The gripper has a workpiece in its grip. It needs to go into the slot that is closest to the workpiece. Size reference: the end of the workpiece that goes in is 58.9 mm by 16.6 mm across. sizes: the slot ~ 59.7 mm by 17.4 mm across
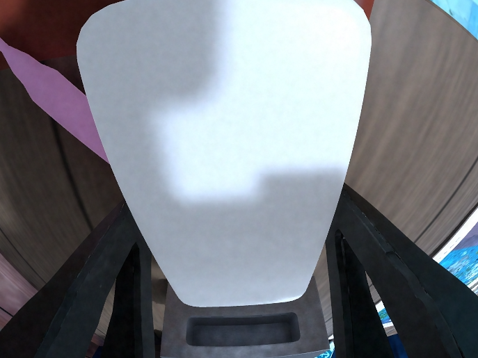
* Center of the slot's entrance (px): (243, 330)
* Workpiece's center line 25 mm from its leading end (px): (240, 267)
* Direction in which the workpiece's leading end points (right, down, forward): [0.03, 0.74, 0.67]
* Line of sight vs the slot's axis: 15°

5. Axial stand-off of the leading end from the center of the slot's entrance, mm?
Unclear from nearly end-on: probably 14 to 28 mm. A look from the side would help.
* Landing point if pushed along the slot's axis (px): (241, 303)

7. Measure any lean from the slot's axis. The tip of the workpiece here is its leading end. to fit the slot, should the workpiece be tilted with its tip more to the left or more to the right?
left

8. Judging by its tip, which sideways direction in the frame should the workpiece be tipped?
Left

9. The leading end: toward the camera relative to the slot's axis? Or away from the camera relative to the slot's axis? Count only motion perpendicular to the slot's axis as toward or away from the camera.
Away
